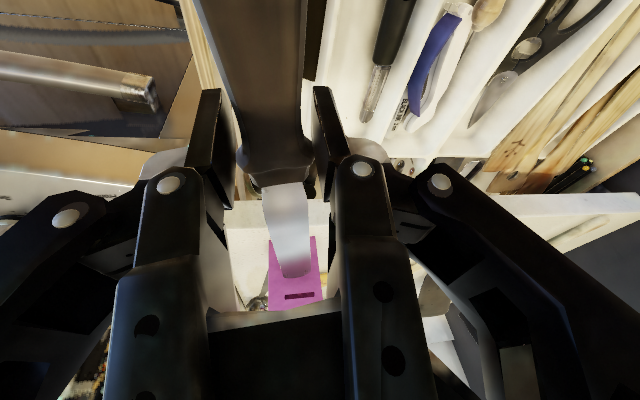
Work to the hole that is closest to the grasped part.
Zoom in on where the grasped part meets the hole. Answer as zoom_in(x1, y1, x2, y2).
zoom_in(240, 220, 340, 320)
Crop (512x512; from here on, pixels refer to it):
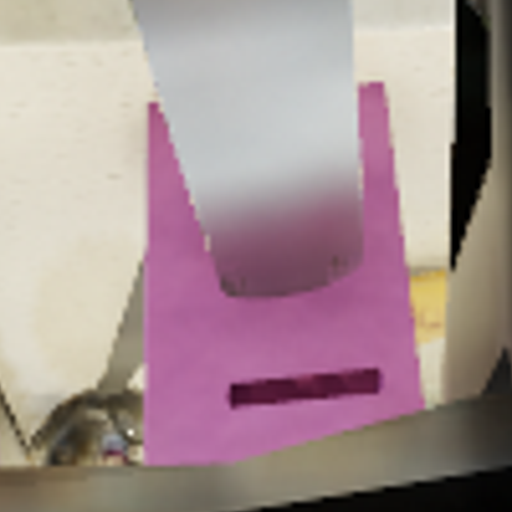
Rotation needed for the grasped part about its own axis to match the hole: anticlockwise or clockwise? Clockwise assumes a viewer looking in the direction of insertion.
Clockwise
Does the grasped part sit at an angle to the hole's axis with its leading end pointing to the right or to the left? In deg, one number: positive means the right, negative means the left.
1
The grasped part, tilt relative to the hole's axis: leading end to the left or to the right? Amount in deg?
Right, 1°
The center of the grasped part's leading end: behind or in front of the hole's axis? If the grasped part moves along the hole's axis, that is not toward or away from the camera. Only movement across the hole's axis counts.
Behind
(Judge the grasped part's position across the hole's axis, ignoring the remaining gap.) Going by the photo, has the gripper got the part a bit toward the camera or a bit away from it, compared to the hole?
A bit away from the camera, 13.0 mm.
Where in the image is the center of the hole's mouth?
(305, 387)
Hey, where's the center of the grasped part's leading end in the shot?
(294, 292)
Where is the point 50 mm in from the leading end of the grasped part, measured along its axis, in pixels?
(281, 190)
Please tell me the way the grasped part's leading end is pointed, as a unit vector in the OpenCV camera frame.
[-0.03, 0.59, 0.81]
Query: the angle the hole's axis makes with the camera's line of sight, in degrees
14°
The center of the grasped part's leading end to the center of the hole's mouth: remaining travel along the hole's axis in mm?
Can't tell exactly from nearly end-on: probably 11 to 39 mm. A side view would help.
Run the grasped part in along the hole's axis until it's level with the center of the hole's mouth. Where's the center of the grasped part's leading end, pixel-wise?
(296, 323)
